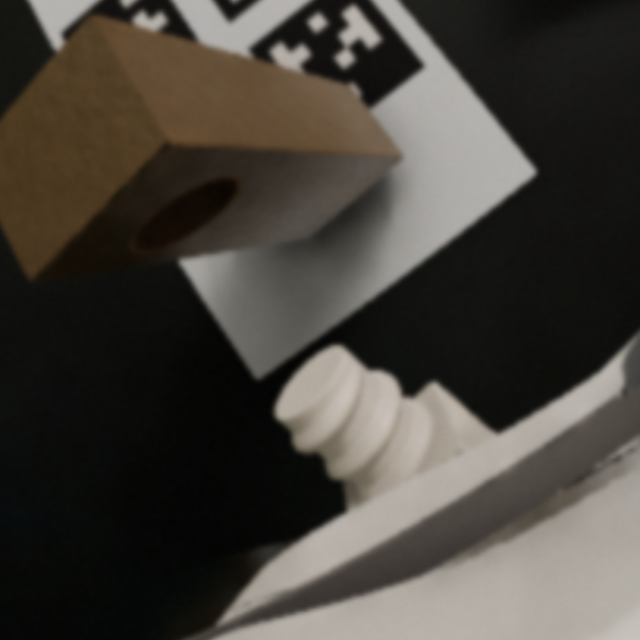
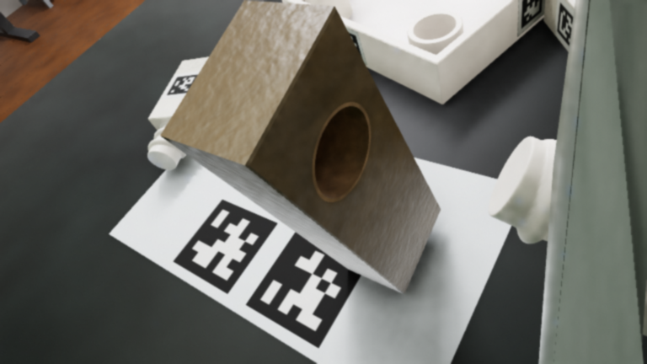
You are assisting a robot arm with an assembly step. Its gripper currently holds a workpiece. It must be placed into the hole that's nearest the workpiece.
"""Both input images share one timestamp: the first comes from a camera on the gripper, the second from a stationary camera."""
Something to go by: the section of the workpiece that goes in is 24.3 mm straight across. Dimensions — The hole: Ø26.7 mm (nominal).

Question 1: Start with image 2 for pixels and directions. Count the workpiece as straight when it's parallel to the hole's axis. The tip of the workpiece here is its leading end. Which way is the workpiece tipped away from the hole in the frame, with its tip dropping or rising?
rising

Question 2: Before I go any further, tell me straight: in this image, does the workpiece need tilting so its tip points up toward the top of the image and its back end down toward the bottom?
No

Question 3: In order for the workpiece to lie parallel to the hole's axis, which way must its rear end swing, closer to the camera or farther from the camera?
closer

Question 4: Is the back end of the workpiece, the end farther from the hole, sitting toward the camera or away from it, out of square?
Away from it

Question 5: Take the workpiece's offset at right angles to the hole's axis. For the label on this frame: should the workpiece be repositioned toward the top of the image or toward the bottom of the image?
Bottom

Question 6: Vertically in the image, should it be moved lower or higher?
Lower
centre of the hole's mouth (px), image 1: [186, 215]
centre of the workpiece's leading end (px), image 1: [308, 381]
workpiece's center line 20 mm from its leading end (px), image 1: [377, 440]
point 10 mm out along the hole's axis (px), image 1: [210, 253]
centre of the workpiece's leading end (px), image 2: [508, 176]
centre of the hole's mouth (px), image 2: [343, 153]
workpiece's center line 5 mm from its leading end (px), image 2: [530, 185]
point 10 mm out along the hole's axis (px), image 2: [374, 161]
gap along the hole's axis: 44.4 mm
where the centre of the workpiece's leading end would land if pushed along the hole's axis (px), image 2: [345, 135]
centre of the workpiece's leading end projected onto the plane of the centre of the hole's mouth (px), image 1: [189, 205]

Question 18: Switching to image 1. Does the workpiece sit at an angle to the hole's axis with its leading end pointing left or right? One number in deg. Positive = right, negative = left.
-13

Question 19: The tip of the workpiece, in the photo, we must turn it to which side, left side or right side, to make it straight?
right

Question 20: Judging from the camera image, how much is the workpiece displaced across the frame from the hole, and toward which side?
1.8 mm toward the right
